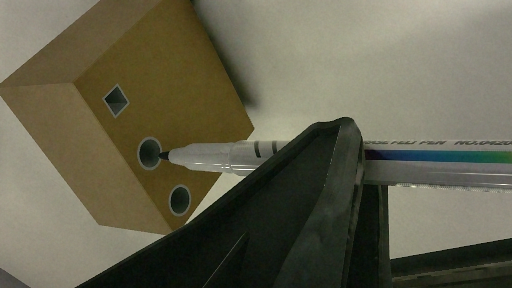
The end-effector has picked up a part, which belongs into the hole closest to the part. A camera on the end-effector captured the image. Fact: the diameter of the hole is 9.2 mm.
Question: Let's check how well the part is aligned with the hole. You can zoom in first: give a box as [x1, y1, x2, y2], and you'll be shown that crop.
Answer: [130, 100, 240, 210]
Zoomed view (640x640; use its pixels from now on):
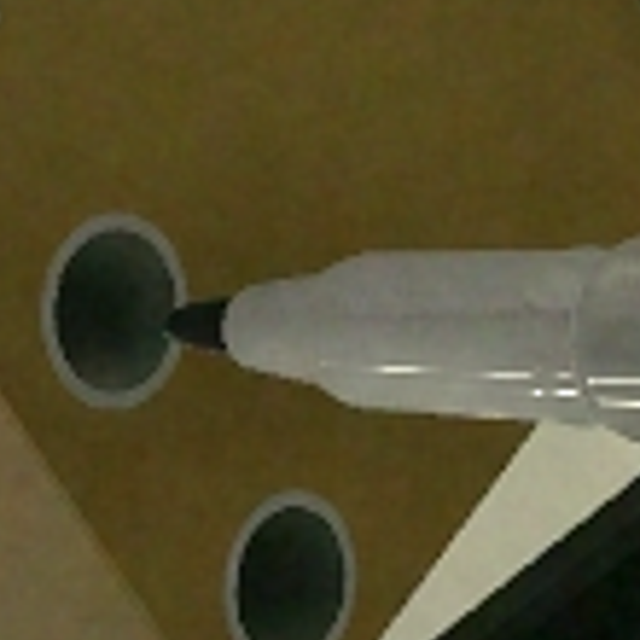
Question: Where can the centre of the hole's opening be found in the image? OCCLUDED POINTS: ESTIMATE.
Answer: (116, 311)
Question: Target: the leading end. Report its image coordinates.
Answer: (171, 324)
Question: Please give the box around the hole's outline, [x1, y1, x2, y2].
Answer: [54, 229, 176, 393]
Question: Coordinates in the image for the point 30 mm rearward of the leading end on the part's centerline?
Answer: (554, 335)
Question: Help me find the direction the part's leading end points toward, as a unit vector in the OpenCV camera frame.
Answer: [-0.74, -0.01, 0.67]
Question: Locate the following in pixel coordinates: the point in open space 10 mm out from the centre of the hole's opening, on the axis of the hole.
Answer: (243, 315)
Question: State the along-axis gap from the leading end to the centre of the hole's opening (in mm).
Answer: 4.2 mm
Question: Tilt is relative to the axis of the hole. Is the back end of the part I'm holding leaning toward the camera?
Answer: Yes.
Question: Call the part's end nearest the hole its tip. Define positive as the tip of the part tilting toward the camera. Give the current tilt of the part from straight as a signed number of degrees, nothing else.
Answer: -5
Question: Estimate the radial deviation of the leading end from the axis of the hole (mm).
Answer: 0.7 mm
